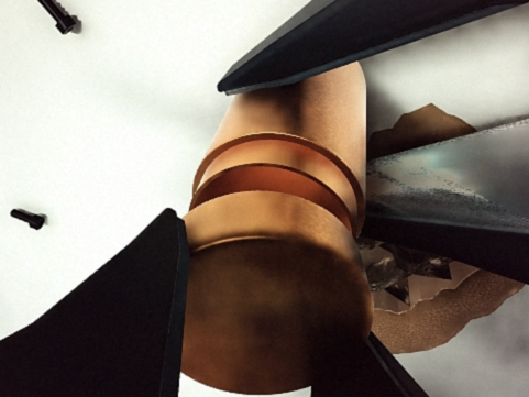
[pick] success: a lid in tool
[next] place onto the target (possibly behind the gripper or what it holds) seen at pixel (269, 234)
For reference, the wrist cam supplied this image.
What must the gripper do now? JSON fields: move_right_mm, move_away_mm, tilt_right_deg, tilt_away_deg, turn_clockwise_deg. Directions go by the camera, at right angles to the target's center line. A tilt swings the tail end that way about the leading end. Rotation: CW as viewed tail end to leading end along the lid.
{"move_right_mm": 0.1, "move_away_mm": -0.3, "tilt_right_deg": -10, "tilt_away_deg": 6, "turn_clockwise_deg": 0}
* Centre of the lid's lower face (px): (258, 276)
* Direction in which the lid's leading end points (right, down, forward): [0.01, -0.49, 0.87]
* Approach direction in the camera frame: [0.19, -0.54, 0.82]
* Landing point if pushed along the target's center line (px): (268, 235)
